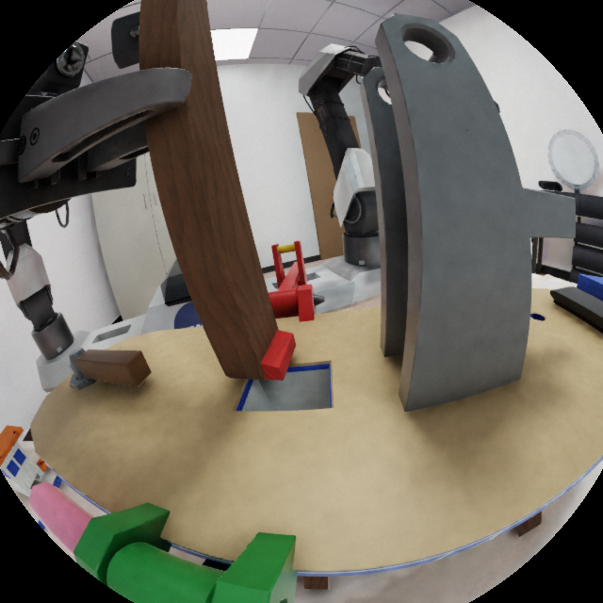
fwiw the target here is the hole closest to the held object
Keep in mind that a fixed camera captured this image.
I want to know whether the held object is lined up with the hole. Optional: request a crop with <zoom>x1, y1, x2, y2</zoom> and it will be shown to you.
<zoom>120, 180, 430, 490</zoom>
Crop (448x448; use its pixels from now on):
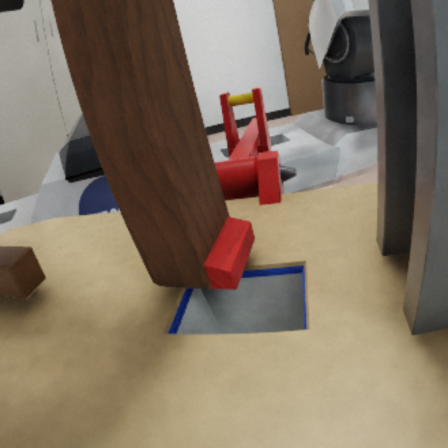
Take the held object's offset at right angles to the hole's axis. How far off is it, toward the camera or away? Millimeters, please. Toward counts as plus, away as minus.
-13.4 mm
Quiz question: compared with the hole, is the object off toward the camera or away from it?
Away from it
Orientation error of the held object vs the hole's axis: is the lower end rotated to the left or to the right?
right
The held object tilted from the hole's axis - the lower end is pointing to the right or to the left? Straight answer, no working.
right
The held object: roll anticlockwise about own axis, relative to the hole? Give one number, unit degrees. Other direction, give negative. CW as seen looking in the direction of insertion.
-8
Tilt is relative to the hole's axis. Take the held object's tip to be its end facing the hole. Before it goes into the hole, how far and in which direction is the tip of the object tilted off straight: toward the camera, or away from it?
5° away from the camera
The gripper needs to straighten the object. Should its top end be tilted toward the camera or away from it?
away
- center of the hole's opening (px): x=239, y=296
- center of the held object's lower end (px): x=208, y=262
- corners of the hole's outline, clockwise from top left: x=190, y=270, x=305, y=261, x=308, y=328, x=164, y=332
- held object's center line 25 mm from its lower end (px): x=179, y=179
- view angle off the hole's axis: 51°
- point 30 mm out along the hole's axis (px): x=211, y=179
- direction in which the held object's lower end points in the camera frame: [0.19, 0.88, 0.43]
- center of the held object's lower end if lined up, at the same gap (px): x=237, y=286
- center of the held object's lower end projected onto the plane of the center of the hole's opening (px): x=210, y=271
